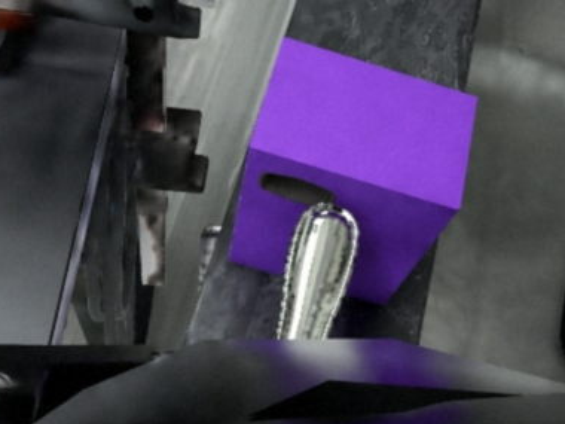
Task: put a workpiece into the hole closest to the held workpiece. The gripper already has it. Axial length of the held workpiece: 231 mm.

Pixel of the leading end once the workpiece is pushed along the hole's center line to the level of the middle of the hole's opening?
x=334, y=202
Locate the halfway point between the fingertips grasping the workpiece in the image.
x=284, y=393
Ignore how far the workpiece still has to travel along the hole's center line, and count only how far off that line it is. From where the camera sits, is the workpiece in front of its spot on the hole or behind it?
behind
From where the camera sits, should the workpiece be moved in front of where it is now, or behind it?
in front
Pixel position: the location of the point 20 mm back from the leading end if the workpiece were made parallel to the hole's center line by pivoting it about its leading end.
x=319, y=263
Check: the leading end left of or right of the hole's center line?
right
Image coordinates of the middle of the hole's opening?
x=297, y=190
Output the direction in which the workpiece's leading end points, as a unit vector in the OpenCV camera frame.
[0.25, -0.94, 0.23]
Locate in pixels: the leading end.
x=333, y=207
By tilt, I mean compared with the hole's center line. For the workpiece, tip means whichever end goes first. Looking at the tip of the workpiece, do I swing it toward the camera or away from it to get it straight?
Away
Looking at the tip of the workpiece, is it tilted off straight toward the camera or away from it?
Toward
